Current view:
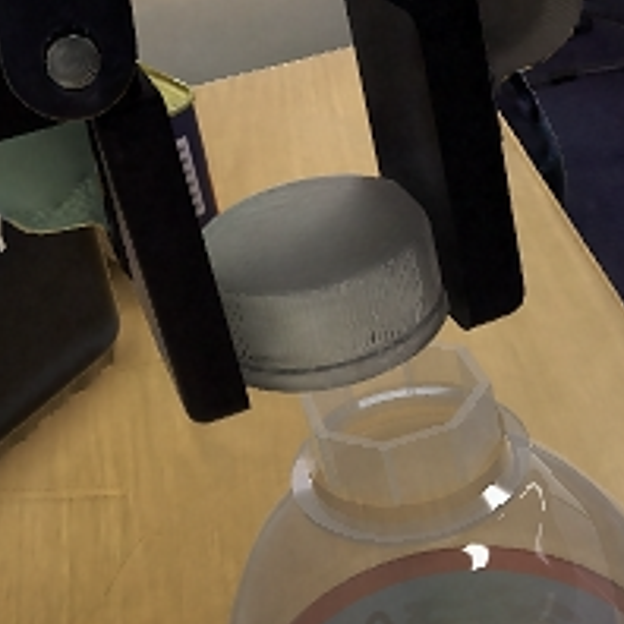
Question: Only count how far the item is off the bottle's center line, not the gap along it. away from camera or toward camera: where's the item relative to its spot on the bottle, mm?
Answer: toward camera, 1.1 mm
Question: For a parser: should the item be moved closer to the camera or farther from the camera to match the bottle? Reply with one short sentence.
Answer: It should be moved farther from the camera.
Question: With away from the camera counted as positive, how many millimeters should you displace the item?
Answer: 1.1 mm
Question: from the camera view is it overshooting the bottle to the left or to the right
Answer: to the left
